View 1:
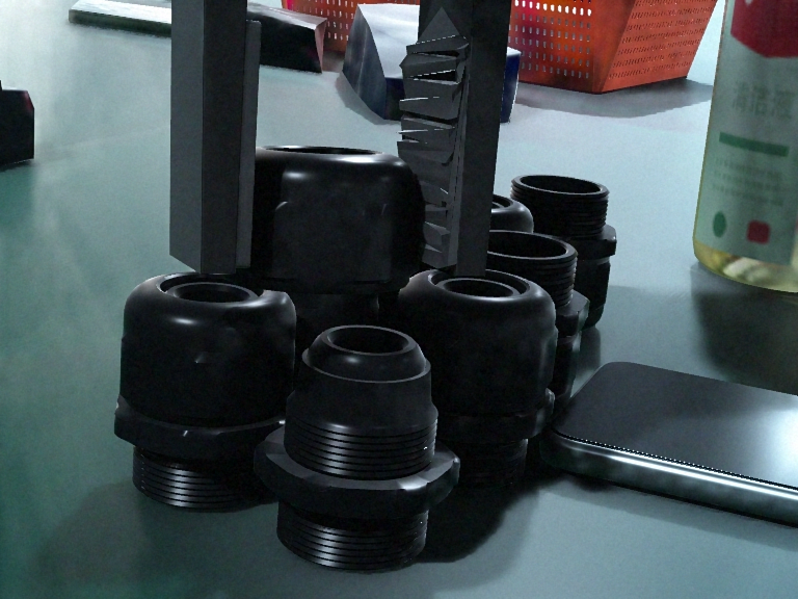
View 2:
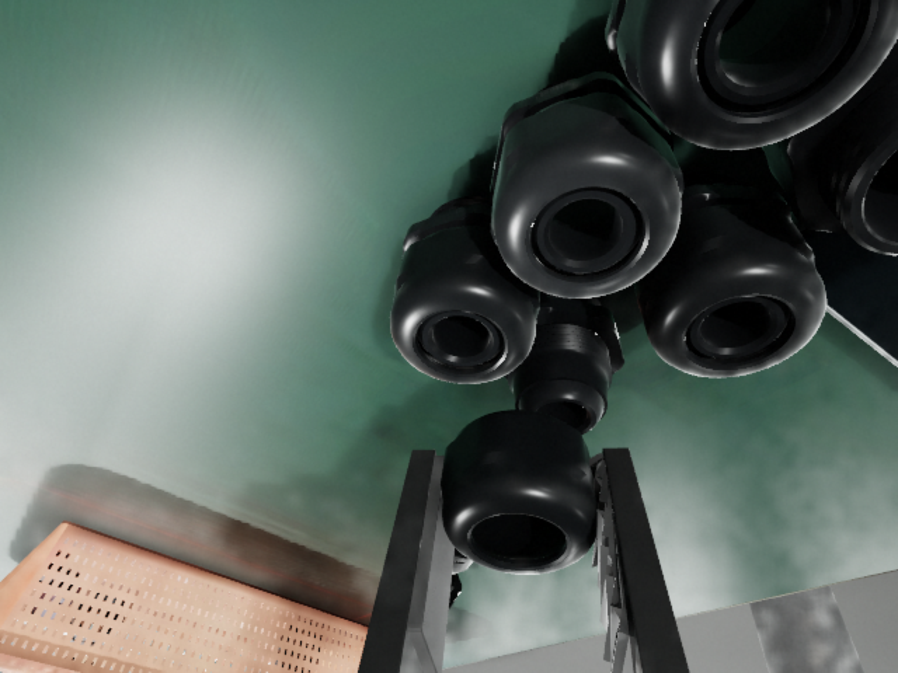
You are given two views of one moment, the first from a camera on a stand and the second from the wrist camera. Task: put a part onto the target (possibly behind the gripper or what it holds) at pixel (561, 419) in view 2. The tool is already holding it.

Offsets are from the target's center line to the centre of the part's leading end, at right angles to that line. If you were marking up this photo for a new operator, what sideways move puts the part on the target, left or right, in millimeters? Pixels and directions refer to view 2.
Right, 12.2 mm

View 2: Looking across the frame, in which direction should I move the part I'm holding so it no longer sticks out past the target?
To the right.

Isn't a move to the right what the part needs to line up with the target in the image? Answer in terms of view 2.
Yes

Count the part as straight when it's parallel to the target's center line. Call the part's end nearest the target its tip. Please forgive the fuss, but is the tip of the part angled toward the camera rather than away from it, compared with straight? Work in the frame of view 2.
No

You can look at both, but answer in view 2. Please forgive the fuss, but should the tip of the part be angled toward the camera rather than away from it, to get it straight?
Yes

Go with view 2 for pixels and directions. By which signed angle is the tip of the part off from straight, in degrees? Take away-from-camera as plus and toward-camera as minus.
+7.3°
